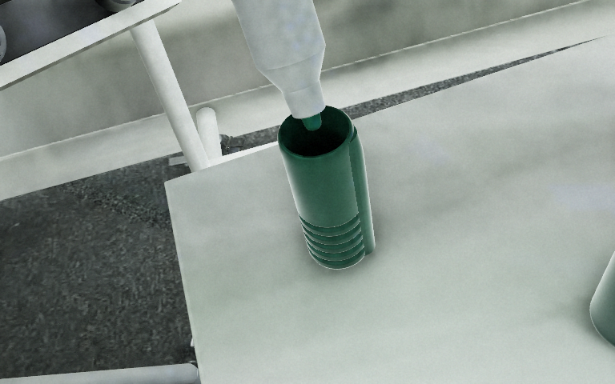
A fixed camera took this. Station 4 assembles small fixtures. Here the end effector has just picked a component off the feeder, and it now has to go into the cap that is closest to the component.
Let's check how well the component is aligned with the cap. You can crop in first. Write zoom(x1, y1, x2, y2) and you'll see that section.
zoom(220, 40, 410, 230)
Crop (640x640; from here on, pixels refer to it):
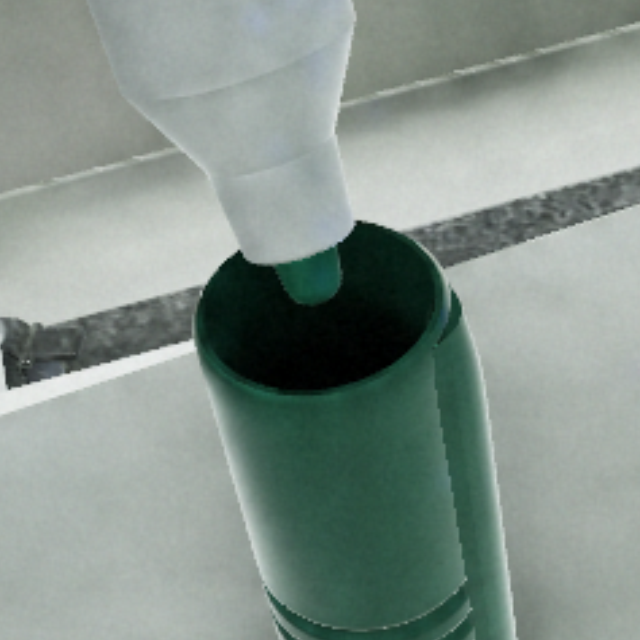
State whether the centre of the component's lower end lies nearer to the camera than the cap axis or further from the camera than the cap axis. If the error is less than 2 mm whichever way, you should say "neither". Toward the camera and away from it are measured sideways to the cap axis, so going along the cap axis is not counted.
neither
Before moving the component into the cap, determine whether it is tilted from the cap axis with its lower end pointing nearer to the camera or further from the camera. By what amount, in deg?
Nearer, 23°
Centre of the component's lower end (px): x=319, y=300
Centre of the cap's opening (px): x=318, y=305
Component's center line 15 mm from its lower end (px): x=243, y=68
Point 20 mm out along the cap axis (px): x=270, y=39
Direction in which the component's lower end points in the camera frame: [0.30, 0.85, 0.44]
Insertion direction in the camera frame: [0.14, 0.63, 0.76]
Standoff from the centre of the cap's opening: 0.6 mm
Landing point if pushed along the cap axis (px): x=320, y=307
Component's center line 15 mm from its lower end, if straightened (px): x=284, y=106
